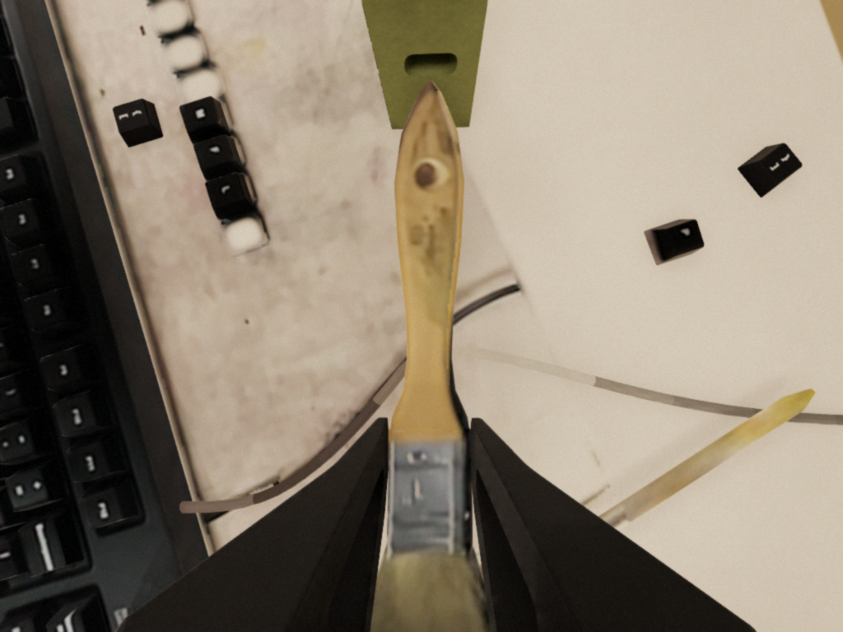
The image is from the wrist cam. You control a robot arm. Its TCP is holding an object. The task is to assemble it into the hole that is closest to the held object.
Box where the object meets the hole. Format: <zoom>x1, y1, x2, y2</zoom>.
<zoom>340, 0, 580, 240</zoom>
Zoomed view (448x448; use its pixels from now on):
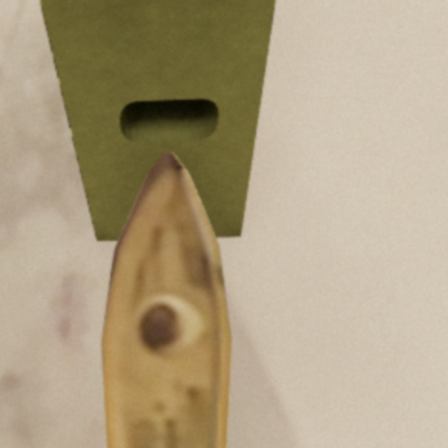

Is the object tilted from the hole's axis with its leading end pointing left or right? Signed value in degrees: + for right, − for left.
0

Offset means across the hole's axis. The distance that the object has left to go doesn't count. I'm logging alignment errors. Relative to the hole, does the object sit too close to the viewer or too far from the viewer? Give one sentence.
It sits too close to the viewer.

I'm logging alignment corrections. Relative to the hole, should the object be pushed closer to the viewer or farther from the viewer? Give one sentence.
It should be pushed farther from the viewer.

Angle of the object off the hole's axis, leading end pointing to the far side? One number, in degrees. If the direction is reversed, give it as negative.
+3

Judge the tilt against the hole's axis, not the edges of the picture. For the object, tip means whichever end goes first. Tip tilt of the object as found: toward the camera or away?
As found, the tip is tilted 3° away from the camera.

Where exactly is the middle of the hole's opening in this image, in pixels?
(169, 121)

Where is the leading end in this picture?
(167, 159)

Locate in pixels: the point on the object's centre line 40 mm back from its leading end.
(167, 374)

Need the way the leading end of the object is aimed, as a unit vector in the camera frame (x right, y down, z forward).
[0.00, -1.00, 0.09]

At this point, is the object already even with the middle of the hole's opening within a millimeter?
No

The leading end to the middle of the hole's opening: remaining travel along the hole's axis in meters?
0.0110 m

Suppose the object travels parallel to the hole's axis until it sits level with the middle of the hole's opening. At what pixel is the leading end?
(167, 99)
